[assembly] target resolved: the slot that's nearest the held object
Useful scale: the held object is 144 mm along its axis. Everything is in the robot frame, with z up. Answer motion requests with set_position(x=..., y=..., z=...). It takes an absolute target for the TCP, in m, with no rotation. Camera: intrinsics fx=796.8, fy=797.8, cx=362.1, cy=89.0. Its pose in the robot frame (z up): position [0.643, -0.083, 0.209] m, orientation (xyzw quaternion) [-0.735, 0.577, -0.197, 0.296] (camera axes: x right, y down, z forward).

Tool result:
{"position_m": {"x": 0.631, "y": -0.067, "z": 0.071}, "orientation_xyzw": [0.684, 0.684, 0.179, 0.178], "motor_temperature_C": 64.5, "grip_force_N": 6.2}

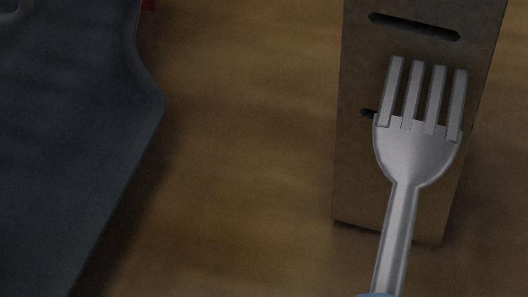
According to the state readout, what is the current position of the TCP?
{"x": 0.631, "y": -0.067, "z": 0.071}
